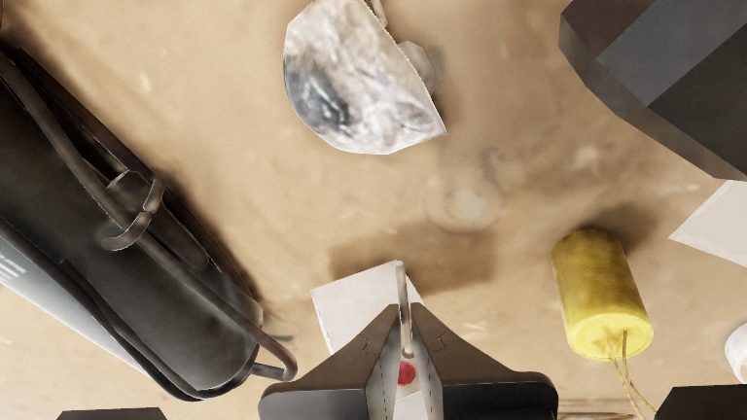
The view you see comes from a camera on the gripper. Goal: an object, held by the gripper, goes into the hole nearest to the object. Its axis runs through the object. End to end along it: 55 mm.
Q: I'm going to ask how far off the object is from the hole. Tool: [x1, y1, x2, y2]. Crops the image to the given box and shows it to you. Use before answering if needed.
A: [350, 290, 460, 400]
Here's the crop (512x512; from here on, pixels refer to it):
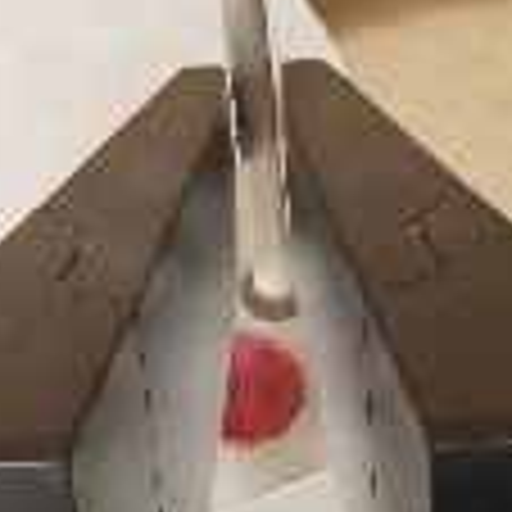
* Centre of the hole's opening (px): (239, 388)
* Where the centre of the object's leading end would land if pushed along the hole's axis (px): (287, 398)
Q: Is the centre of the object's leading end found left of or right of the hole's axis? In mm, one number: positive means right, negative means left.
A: +5
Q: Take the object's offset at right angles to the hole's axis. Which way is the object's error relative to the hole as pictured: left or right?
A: Right
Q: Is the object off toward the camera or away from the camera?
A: toward the camera
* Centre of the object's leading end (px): (276, 301)
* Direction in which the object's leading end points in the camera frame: [0.11, 0.79, 0.60]
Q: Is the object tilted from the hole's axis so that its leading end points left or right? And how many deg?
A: 0°
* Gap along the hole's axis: 16 mm
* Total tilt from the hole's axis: 1°
